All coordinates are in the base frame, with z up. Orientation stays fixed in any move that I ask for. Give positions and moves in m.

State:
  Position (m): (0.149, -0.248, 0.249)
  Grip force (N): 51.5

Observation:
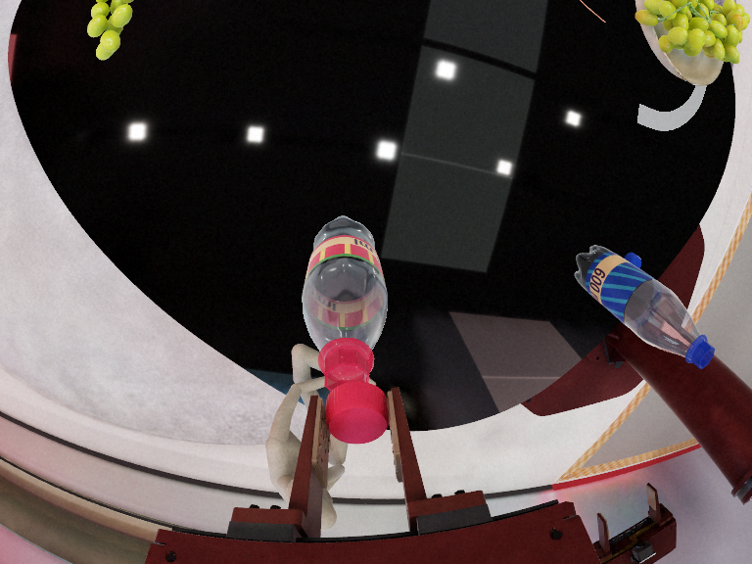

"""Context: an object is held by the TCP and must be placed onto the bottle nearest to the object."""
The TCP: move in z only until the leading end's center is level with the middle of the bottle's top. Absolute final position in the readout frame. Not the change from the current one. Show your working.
Now at (0.149, -0.248, 0.249)
Move by (0.000, 0.000, -0.014)
x: 0.149 + 0.000 = 0.149
y: -0.248 + 0.000 = -0.248
z: 0.249 - 0.014 = 0.235
So: (0.149, -0.248, 0.235)
